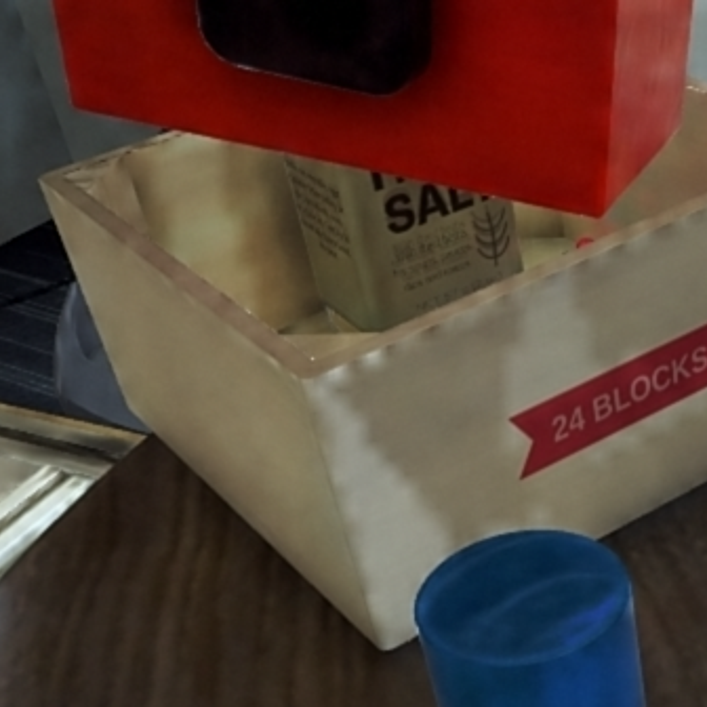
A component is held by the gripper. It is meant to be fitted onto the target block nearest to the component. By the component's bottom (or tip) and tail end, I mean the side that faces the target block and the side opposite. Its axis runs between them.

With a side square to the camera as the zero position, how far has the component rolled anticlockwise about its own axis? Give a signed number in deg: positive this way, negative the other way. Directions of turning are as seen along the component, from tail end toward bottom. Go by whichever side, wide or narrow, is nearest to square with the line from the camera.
-26
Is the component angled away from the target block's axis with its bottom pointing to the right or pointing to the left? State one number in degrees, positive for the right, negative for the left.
-10
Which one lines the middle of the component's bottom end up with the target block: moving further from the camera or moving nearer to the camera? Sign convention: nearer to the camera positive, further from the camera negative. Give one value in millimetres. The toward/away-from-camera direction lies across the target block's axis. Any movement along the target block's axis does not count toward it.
10
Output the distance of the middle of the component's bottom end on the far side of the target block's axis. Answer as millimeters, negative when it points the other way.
10
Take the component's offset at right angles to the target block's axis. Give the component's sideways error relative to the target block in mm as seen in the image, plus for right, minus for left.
-5 mm
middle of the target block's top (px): [521, 593]
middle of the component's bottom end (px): [386, 120]
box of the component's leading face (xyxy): [67, 36, 682, 223]
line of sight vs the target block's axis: 52°
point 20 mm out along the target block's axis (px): [497, 469]
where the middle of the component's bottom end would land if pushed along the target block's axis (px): [479, 558]
